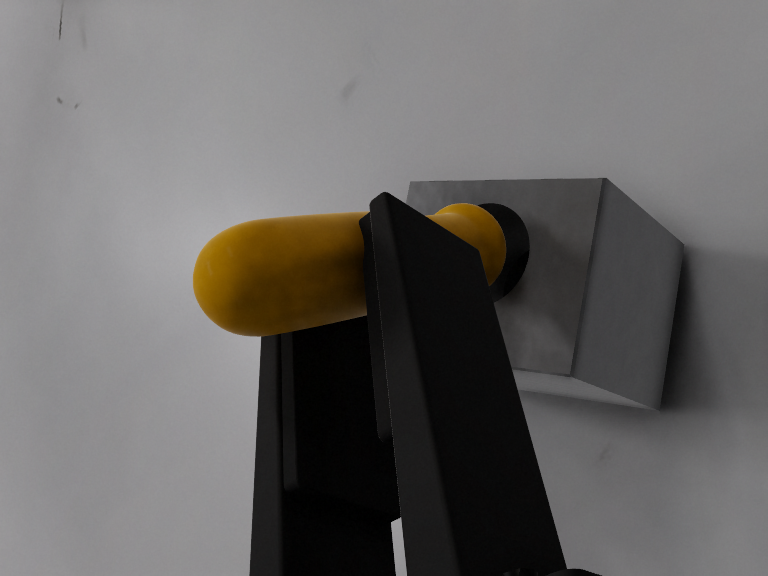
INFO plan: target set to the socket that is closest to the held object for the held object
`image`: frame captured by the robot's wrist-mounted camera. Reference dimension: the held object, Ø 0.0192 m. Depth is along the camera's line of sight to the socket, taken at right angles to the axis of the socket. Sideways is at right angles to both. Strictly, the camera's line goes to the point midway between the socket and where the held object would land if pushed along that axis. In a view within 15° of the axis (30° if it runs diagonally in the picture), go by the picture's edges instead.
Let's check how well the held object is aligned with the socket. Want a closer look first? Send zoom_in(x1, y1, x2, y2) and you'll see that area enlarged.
zoom_in(220, 0, 650, 430)
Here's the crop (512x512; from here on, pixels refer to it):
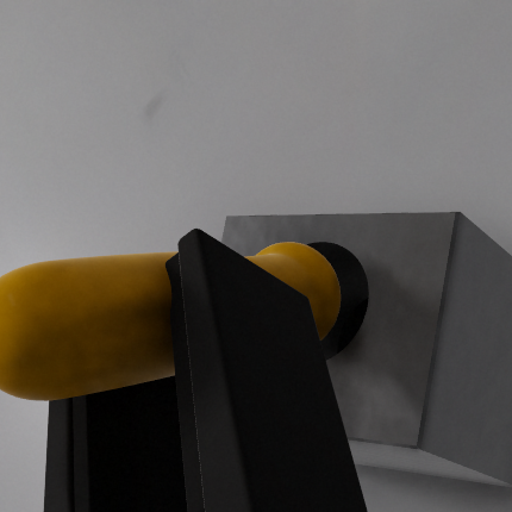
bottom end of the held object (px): (294, 296)
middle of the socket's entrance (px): (310, 303)
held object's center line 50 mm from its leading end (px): (125, 320)
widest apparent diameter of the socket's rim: 129 px
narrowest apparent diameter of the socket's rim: 105 px
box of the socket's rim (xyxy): [257, 242, 368, 365]
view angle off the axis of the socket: 34.8°
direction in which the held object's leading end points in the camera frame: [0.55, -0.10, 0.83]
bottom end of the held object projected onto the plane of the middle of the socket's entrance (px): (309, 304)
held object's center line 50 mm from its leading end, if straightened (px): (111, 198)
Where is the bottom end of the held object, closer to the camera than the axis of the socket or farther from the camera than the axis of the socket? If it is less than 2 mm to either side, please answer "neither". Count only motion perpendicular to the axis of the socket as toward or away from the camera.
neither
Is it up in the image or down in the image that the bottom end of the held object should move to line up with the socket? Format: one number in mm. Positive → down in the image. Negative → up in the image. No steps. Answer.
-0.3
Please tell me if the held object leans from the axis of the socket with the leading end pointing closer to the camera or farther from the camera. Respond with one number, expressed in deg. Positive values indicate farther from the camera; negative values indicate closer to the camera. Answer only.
+12.6
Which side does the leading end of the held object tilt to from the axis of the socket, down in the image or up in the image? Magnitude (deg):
up, 16.2°
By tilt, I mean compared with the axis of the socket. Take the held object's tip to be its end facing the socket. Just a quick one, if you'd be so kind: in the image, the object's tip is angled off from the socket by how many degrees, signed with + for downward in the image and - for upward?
-16.2°
